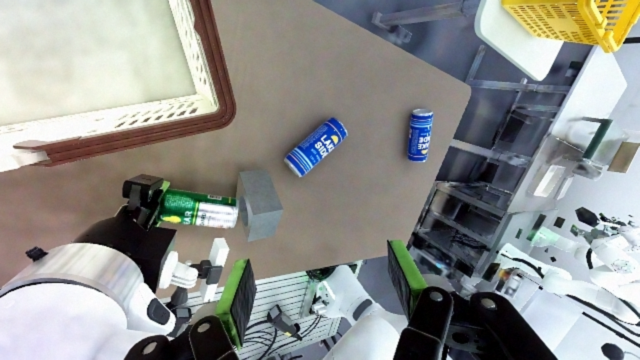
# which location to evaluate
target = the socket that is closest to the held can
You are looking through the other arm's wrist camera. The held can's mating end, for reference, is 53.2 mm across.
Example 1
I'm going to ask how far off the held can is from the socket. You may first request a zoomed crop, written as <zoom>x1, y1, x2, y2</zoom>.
<zoom>160, 160, 310, 310</zoom>
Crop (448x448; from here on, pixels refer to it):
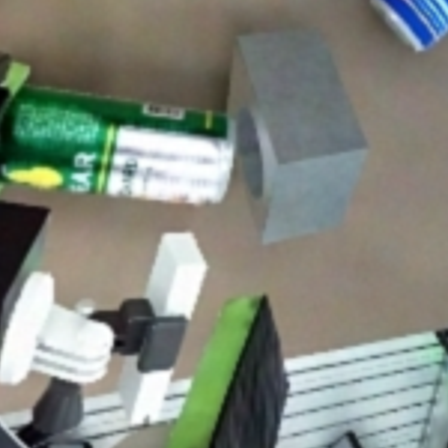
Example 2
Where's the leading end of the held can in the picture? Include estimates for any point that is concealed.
[227, 160]
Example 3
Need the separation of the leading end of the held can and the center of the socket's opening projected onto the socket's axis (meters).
0.013 m
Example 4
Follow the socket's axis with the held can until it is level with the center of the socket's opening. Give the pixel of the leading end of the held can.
[249, 156]
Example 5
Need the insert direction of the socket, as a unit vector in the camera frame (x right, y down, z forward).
[0.86, -0.12, 0.50]
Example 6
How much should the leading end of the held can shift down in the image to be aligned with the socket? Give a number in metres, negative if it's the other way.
-0.002
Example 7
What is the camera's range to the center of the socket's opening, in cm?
46.3 cm
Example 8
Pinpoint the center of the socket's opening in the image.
[250, 152]
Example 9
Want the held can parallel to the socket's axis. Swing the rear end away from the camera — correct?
no
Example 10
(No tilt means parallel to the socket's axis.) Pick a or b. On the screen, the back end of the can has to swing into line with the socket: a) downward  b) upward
a
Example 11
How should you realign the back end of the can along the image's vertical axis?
Tilt it down
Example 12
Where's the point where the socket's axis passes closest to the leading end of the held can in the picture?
[227, 157]
